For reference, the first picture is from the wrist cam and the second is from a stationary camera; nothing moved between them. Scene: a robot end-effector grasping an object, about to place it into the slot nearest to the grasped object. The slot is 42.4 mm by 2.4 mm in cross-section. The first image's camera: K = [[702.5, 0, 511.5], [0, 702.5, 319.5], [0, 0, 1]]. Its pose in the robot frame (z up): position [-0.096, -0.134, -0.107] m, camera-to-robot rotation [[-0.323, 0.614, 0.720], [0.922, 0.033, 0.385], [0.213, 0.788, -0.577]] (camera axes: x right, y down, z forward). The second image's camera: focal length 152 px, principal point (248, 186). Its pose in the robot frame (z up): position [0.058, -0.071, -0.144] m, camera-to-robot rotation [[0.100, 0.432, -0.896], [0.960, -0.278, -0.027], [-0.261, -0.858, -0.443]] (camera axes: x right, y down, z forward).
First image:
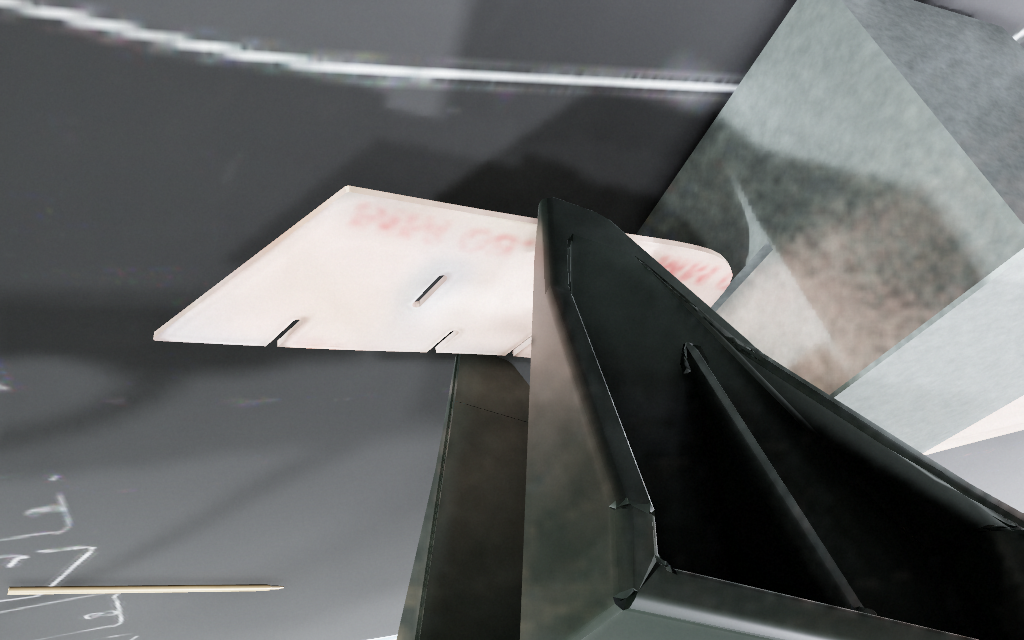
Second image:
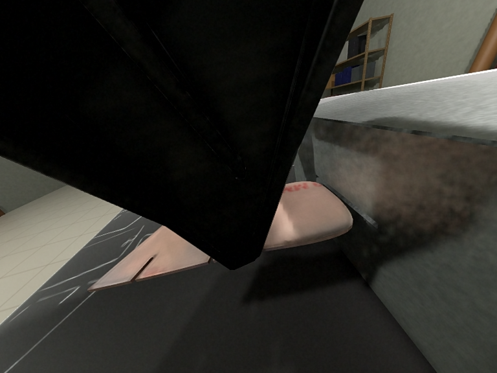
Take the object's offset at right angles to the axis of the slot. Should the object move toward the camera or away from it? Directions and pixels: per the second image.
away
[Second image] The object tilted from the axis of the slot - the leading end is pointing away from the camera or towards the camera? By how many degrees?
0°
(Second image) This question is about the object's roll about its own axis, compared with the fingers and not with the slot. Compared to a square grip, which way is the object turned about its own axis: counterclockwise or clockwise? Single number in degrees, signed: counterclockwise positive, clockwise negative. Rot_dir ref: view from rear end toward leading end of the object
-4
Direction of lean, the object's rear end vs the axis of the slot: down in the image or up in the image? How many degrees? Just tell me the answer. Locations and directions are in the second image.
0°
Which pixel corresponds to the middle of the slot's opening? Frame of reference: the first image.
(712, 308)
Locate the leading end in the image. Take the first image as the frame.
(702, 312)
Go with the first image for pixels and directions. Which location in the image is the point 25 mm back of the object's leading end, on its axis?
(604, 307)
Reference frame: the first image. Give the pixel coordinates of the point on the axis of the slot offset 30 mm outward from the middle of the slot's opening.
(593, 302)
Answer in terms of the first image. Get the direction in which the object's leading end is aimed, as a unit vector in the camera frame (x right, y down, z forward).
[0.92, 0.04, 0.39]
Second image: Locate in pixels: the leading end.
(334, 195)
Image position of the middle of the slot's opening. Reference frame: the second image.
(338, 194)
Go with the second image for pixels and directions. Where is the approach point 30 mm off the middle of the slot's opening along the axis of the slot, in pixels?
(276, 212)
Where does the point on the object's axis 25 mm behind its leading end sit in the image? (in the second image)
(281, 210)
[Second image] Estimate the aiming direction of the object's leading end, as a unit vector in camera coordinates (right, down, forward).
[0.96, -0.28, -0.03]
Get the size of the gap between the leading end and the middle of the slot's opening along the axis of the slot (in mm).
2.5
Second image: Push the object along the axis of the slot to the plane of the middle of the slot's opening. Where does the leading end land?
(339, 194)
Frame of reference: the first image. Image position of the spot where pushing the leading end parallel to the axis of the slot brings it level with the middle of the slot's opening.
(712, 312)
